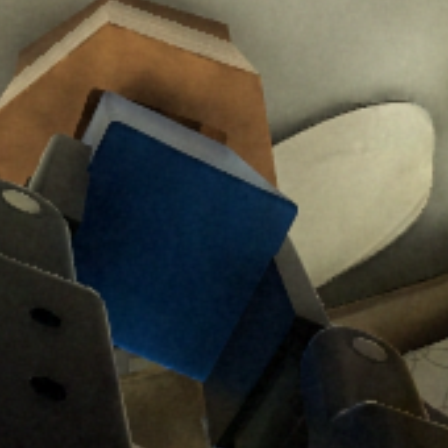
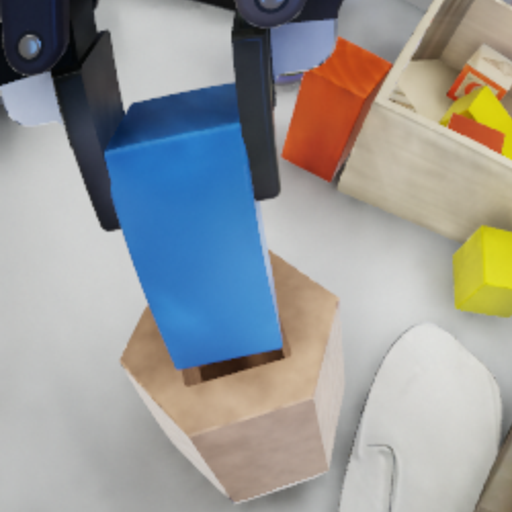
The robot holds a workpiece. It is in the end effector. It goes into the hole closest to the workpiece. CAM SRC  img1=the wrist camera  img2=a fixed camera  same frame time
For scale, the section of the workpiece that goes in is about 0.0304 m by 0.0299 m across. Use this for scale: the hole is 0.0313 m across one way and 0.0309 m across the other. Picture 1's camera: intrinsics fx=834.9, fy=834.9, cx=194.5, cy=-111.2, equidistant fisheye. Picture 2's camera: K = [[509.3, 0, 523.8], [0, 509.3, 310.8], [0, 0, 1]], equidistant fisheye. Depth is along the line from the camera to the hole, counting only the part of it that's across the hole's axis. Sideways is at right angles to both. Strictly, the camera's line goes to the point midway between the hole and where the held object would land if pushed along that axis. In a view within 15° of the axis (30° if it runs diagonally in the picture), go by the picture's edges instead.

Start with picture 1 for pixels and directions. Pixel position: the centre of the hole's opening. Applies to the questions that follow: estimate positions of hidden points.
(136, 176)
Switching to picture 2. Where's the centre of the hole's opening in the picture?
(227, 327)
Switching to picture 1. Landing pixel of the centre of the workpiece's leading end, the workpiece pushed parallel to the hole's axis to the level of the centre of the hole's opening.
(138, 178)
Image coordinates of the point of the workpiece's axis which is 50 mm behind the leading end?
(156, 237)
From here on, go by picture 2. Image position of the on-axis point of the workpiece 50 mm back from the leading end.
(185, 151)
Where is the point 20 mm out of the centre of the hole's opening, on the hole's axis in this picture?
(212, 276)
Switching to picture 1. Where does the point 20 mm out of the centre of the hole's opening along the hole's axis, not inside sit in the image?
(138, 208)
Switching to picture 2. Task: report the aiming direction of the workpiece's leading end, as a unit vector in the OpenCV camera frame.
[-0.15, 0.74, 0.66]
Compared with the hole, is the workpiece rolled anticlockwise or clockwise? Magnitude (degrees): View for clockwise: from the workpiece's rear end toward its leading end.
clockwise, 7 deg
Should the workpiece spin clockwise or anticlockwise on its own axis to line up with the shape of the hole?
anticlockwise
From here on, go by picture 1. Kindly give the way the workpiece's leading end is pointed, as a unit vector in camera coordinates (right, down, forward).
[-0.12, 0.18, 0.98]
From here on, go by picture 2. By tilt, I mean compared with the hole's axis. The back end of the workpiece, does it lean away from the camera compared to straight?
Yes
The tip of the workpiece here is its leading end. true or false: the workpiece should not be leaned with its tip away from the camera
false
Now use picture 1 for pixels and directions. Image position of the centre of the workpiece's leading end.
(138, 182)
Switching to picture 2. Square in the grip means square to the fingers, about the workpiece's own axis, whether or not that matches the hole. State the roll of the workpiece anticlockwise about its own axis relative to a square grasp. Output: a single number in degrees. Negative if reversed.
0
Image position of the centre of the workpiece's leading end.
(227, 321)
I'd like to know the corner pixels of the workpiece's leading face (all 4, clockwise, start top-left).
(180, 297), (274, 278), (283, 349), (176, 372)
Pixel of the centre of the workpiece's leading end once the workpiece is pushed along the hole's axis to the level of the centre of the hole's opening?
(229, 327)
